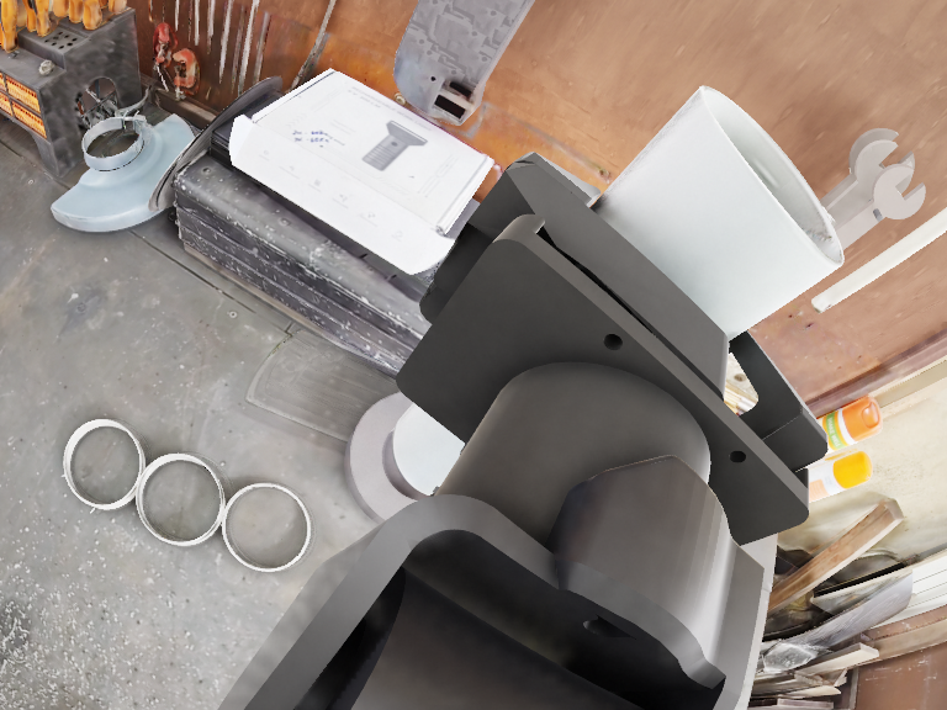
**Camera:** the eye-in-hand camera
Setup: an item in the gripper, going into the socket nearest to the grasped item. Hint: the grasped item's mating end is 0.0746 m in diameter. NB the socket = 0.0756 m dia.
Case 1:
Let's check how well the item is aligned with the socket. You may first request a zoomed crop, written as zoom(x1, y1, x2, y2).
zoom(310, 370, 500, 560)
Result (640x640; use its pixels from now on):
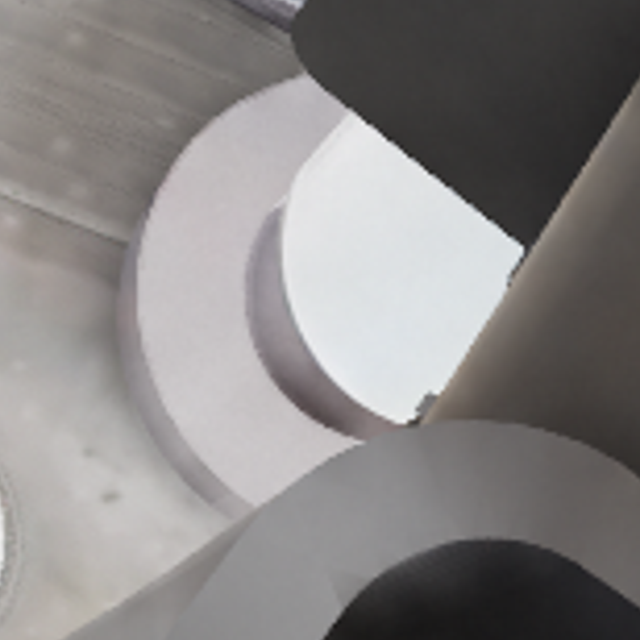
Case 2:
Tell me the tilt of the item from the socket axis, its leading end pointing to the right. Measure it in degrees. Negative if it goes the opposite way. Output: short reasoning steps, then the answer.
Leading end at [431, 269]
20 mm back along its center line: [465, 243]
If it were straight, that would be at [463, 246]
The difference has a component of 1.8 px to the right
At about 4.38 px/mm, that's 1.8 / 4.38 = 0.4 mm
Its back end leans asin(0.4 / 20) = 1° that way, so its leading end points to the left
Answer: -1
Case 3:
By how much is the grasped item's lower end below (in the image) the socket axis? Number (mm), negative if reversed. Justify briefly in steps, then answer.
Leading end at [431, 269], socket at [382, 301]
Gap along the axis ≈ 61.2 mm
Pushed straight in, it lands at [350, 327]
Its miss has a component of 29.5 px toward the bottom of the picture
Scale that way ≈ 3.7 px/mm
Offset = 29.5 / 3.7 = 8.0 mm
Answer: 8.0
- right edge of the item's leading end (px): [580, 288]
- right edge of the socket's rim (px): [515, 317]
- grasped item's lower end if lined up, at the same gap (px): [467, 240]
